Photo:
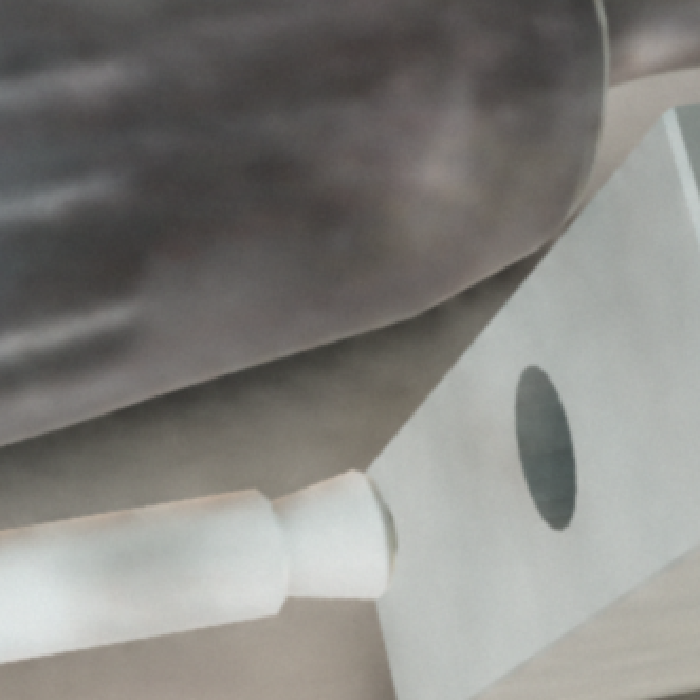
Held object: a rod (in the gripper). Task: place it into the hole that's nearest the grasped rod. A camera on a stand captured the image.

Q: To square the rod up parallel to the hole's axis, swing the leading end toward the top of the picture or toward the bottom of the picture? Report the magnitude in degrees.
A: 0.3° down
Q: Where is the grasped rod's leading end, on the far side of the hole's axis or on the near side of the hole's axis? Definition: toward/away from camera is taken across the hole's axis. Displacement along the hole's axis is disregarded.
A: Near side
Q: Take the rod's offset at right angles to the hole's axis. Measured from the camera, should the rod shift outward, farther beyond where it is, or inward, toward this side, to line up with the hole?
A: Outward
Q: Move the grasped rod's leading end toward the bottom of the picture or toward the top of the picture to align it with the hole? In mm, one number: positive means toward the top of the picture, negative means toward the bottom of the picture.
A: 4.4
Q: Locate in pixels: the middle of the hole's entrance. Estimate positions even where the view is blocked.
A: (544, 447)
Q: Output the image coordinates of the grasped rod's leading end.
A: (388, 530)
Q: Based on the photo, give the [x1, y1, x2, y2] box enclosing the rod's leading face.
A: [370, 469, 408, 590]
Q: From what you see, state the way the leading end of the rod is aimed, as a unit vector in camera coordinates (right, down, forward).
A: [0.97, -0.13, 0.21]
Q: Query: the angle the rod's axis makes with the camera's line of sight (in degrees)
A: 75.0
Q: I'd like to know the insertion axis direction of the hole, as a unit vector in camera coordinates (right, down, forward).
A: [0.97, -0.12, 0.21]
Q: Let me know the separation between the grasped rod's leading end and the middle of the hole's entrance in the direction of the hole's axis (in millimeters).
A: 16.3
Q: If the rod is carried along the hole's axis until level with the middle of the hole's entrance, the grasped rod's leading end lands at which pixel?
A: (585, 497)
